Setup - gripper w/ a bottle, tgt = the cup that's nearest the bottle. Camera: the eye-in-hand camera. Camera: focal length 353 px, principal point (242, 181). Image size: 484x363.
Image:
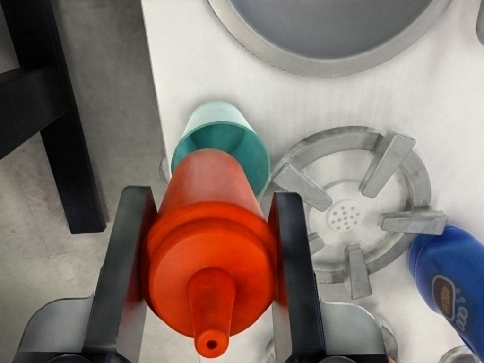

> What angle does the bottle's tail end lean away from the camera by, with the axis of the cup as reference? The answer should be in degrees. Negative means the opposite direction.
-12
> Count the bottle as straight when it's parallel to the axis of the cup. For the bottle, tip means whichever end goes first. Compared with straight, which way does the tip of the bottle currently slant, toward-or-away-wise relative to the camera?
Away from the camera
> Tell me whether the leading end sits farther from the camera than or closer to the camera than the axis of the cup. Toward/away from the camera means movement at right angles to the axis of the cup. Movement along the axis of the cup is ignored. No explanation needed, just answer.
farther
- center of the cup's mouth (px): (221, 169)
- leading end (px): (209, 184)
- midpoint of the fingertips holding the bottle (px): (214, 207)
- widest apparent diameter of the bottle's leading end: 74 px
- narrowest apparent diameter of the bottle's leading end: 71 px
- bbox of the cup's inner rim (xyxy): [174, 124, 268, 210]
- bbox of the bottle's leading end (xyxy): [171, 147, 245, 219]
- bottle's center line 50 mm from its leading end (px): (210, 220)
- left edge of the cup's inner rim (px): (173, 173)
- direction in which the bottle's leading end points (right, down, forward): [-0.10, -0.24, 0.97]
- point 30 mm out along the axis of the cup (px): (224, 199)
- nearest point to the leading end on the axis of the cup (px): (222, 176)
